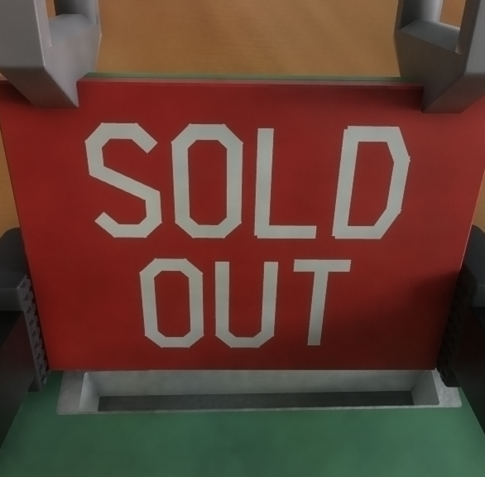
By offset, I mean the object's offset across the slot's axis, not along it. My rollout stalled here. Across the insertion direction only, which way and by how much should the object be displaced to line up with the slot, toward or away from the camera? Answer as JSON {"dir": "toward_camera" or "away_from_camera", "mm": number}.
{"dir": "toward_camera", "mm": 1.4}
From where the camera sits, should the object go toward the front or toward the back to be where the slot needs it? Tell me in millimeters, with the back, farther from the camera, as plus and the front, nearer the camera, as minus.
-1.4 mm
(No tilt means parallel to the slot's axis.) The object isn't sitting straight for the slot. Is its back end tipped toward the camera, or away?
Away
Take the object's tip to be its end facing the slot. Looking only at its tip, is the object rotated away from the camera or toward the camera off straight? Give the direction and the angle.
Toward the camera, 26°
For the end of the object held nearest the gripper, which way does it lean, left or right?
left
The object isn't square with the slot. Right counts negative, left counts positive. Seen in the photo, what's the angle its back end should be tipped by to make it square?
-2°
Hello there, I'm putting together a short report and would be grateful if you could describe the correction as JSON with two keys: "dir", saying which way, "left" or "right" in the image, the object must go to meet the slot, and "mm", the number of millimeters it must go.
{"dir": "right", "mm": 3.0}
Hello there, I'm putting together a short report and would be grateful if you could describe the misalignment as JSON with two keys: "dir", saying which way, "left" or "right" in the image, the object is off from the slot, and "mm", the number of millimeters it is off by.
{"dir": "left", "mm": 3.0}
